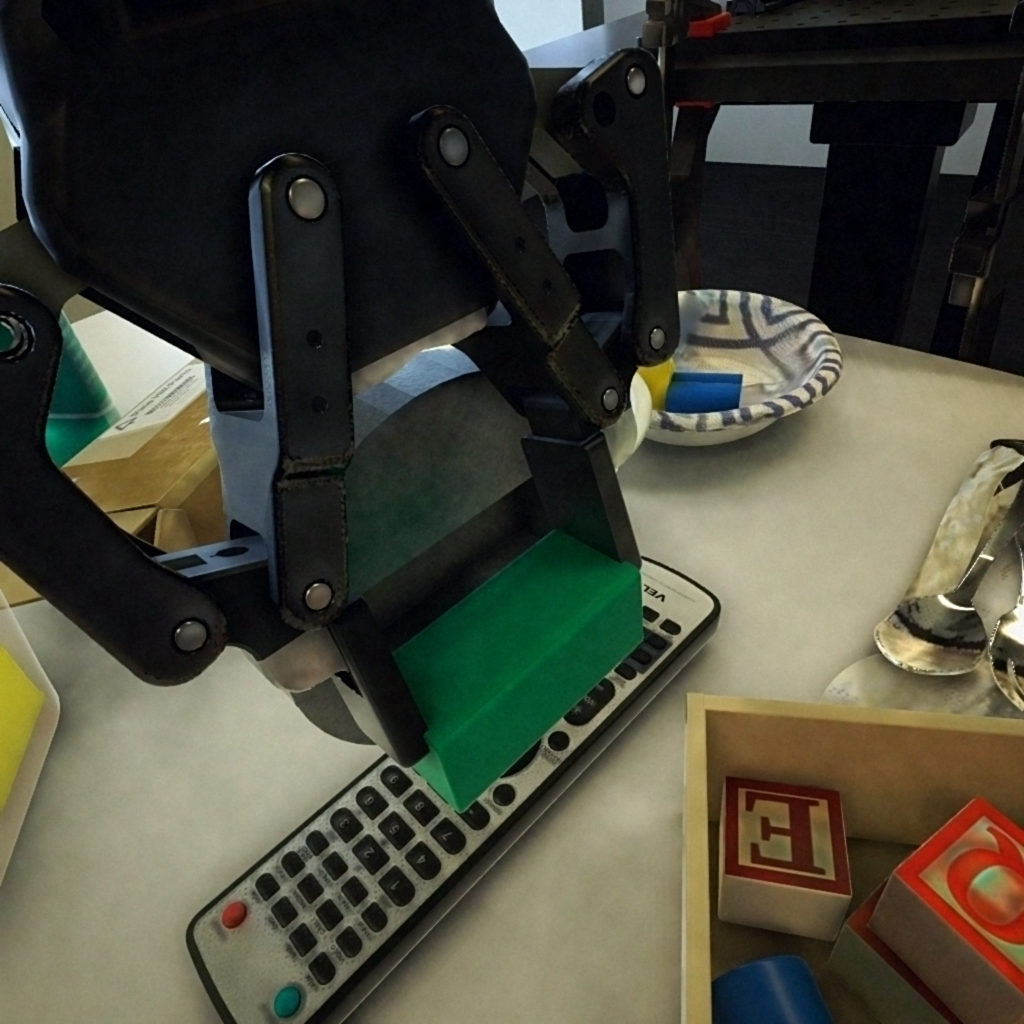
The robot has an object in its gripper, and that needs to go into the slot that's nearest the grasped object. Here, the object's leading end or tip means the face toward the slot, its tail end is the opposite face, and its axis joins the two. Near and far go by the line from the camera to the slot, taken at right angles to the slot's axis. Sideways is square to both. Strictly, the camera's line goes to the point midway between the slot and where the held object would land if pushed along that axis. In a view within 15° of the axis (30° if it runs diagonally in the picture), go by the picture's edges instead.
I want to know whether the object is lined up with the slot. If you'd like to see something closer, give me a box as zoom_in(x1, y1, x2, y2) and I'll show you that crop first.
zoom_in(120, 320, 700, 900)
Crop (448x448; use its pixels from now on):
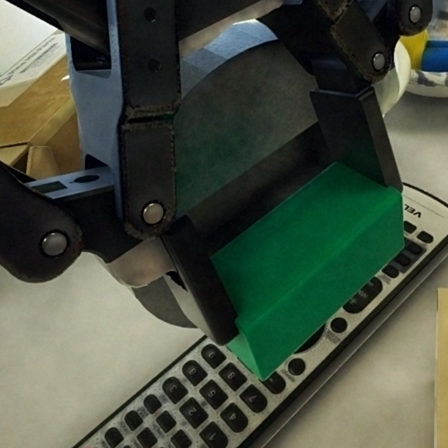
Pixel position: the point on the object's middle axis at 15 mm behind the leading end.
[307, 263]
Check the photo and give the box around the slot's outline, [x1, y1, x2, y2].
[180, 112, 338, 278]
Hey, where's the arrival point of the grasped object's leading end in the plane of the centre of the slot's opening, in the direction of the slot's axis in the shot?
[240, 213]
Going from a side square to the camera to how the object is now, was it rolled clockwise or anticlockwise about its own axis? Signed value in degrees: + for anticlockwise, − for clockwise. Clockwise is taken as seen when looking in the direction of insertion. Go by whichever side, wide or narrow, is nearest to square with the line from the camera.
-25
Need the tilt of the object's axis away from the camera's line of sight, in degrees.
54
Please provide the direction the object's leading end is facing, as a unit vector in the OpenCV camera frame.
[-0.69, -0.38, 0.62]
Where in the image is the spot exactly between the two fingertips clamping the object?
[307, 262]
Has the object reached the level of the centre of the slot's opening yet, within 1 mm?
no
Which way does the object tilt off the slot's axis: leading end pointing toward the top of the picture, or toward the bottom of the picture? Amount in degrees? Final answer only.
0°
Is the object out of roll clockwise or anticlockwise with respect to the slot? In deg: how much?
1° anticlockwise
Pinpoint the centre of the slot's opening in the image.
[269, 192]
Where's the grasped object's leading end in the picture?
[274, 238]
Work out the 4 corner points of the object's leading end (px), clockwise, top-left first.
[183, 273], [336, 156], [344, 211], [207, 326]
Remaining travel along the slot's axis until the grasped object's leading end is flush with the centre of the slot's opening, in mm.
17 mm
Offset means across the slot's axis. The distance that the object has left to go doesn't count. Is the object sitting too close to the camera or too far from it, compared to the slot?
Too close
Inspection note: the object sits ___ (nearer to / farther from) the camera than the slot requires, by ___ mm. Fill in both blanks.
Nearer to, 6 mm
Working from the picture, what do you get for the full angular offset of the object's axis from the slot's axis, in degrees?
1
